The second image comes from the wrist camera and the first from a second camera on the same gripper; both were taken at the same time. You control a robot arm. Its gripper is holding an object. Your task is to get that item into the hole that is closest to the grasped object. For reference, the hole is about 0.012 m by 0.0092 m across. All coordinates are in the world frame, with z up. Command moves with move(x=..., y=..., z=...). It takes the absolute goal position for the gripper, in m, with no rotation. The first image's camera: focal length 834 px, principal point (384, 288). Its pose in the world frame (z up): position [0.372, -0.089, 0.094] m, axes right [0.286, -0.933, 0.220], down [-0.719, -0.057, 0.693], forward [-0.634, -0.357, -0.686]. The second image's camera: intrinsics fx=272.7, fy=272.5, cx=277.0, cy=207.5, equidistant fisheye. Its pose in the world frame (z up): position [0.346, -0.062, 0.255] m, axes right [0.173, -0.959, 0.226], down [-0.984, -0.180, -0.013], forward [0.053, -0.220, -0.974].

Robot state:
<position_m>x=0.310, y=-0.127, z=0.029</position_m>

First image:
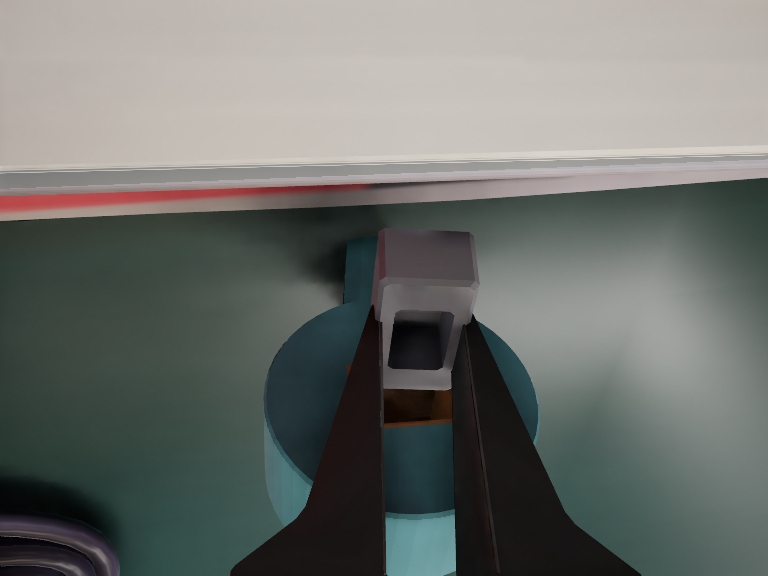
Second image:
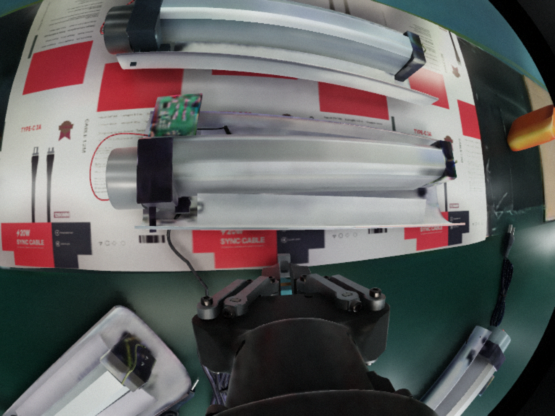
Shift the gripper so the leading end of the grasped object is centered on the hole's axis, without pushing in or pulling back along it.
move(x=0.310, y=-0.128, z=0.027)
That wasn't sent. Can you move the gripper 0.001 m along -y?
move(x=0.310, y=-0.128, z=0.029)
